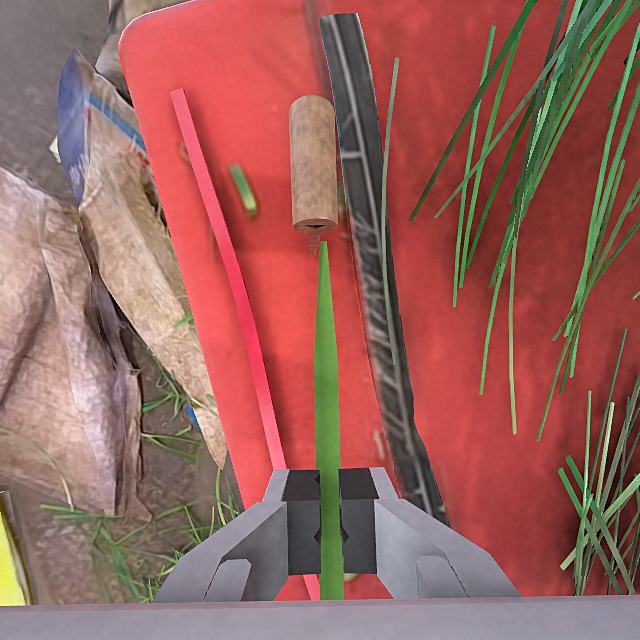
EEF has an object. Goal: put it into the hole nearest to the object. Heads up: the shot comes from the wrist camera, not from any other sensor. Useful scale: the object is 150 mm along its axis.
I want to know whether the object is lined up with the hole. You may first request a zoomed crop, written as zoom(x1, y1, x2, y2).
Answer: zoom(250, 200, 390, 340)
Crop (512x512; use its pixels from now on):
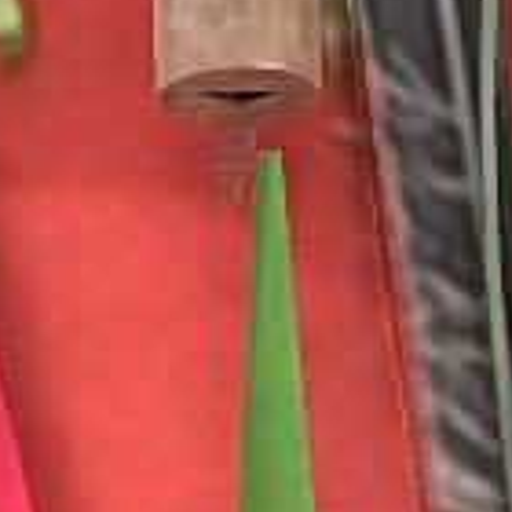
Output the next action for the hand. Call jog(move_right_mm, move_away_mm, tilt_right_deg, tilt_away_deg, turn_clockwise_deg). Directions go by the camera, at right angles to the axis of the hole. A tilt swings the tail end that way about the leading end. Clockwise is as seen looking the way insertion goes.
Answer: jog(-2.4, 4.0, 0, 4, 0)
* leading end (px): (267, 152)
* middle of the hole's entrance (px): (239, 98)
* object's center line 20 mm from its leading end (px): (273, 377)
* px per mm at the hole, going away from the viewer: 3.8
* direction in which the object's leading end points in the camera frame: [-0.03, -1.00, 0.04]
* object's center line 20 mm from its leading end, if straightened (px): (275, 378)
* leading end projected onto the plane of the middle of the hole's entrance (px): (265, 81)
